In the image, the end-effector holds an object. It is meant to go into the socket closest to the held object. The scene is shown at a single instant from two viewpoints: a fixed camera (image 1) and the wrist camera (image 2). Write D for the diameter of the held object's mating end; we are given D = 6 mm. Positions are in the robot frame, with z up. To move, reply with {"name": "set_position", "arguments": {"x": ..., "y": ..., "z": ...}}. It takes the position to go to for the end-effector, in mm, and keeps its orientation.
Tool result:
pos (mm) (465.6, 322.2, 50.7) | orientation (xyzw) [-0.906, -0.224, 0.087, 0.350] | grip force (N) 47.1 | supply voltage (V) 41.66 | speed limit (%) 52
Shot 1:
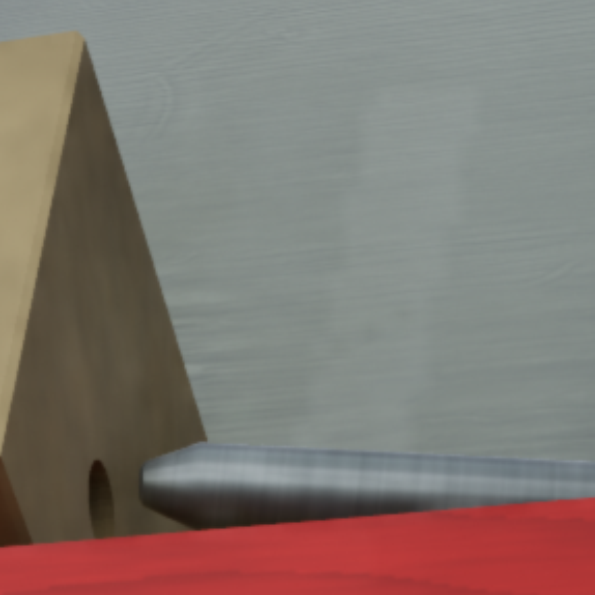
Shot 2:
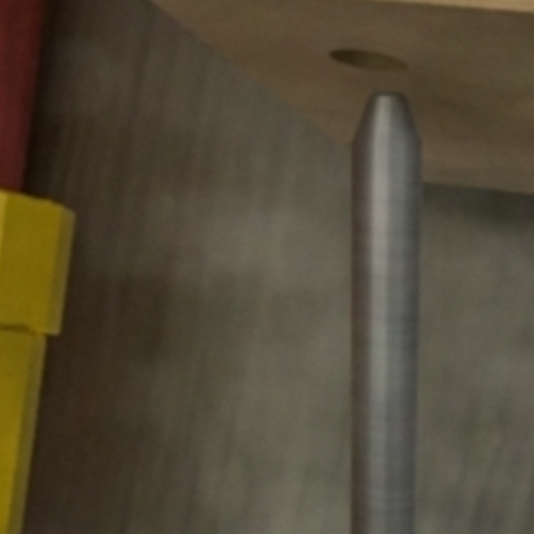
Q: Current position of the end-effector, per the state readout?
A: (465.6, 322.2, 50.7)
